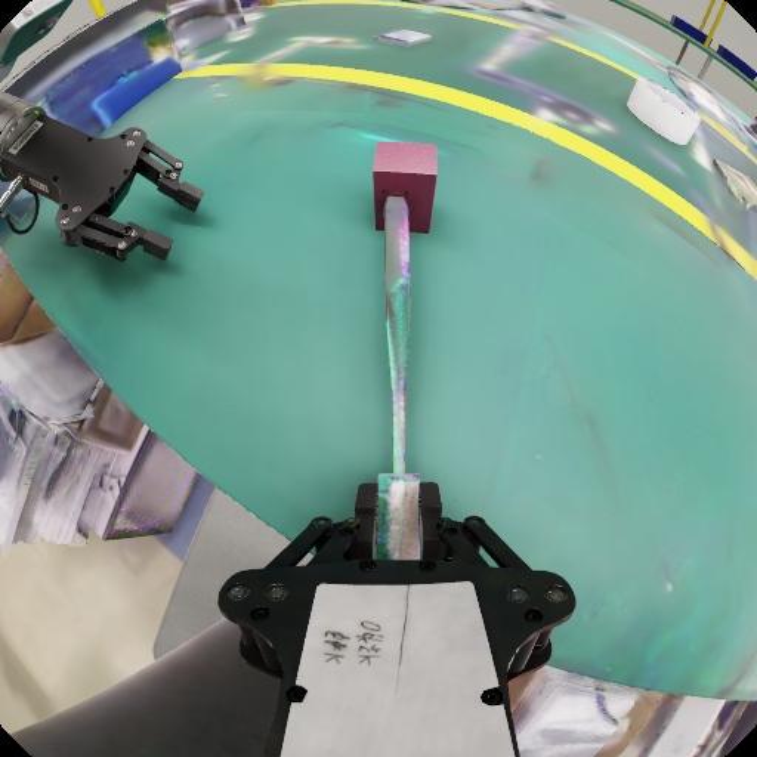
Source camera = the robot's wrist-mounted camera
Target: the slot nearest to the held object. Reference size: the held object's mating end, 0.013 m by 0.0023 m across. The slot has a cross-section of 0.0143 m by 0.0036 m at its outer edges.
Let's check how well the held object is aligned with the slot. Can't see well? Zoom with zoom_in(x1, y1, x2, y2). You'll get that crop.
zoom_in(300, 150, 450, 300)
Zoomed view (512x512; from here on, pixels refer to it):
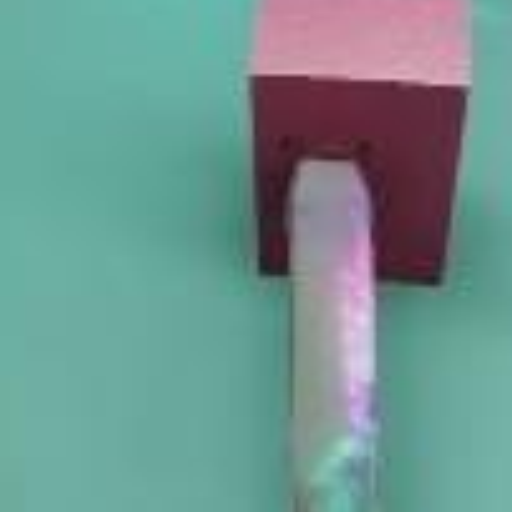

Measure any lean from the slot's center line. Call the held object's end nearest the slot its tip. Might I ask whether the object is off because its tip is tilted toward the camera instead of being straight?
Yes

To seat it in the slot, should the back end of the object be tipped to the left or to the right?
left

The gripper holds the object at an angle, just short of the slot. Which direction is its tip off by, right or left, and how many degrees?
Left, 4.5 degrees

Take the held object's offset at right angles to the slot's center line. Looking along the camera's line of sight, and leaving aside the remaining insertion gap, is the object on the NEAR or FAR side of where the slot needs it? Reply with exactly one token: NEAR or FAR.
FAR

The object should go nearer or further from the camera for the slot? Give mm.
Nearer, 2.0 mm.

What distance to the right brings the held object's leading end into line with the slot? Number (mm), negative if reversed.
-0.8

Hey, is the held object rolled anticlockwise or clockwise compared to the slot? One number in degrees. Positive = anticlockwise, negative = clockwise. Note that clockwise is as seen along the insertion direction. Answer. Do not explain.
-7.0
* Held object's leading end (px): [328, 164]
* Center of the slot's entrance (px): [324, 146]
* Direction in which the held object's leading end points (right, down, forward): [0.01, -0.97, 0.24]
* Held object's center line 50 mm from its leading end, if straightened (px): [307, 403]
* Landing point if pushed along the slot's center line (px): [328, 155]
